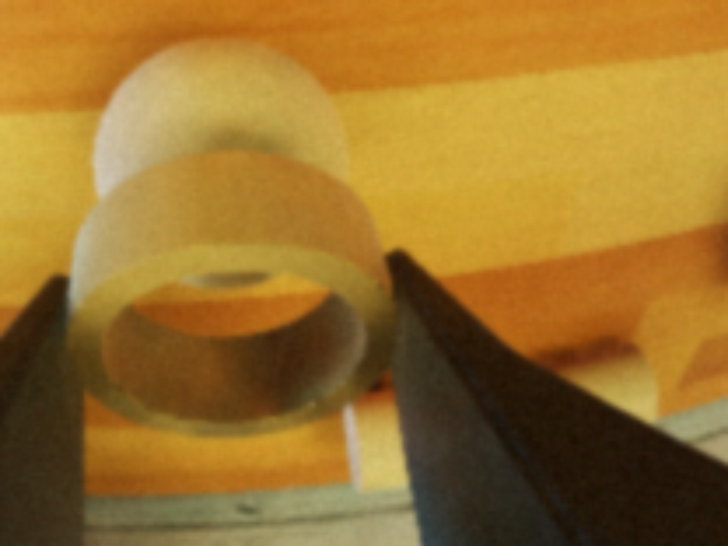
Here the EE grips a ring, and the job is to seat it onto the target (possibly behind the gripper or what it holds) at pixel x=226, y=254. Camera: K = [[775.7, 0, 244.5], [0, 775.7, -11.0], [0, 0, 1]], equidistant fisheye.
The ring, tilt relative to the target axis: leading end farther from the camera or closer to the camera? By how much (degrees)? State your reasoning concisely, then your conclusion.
Leading end at [228, 266]
10 mm back along its center line: [232, 323]
If it were straight, that would be at [231, 323]
The difference has a component of 0.4 px farther from the camera
At about 4.81 px/mm, that's 0.4 / 4.81 = 0.1 mm
Its tail end leans asin(0.1 / 10) = 1° that way, so its leading end points closer to the camera
Final answer: 1° closer
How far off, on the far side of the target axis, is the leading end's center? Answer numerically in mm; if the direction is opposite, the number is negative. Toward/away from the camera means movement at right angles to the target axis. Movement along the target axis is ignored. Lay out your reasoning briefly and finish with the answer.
Leading end at [228, 266], target at [226, 254]
Gap along the axis ≈ 4.4 mm
Pushed straight on, it lands at [226, 243]
Its miss has a component of 10.4 px closer to the camera
Scale that way ≈ 4.88 px/mm
Offset = 10.4 / 4.88 = 2.1 mm
Final answer: -2.1
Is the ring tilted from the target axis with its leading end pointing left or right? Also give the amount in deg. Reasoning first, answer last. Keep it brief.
Leading end at [228, 266]
10 mm back along its center line: [232, 323]
If it were straight, that would be at [231, 323]
The difference has a component of 0.9 px right
At about 7.98 px/mm, that's 0.9 / 7.98 = 0.1 mm
Its tail end leans asin(0.1 / 10) = 1° that way, so its leading end points left
Final answer: 1° left
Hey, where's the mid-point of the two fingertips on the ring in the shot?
[238, 306]
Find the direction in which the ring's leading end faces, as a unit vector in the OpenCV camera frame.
[-0.07, -0.46, 0.89]
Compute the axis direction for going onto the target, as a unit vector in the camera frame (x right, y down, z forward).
[-0.05, -0.45, 0.89]
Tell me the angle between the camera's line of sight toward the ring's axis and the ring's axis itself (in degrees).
48
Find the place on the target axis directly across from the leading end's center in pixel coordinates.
[227, 276]
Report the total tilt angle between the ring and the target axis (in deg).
1
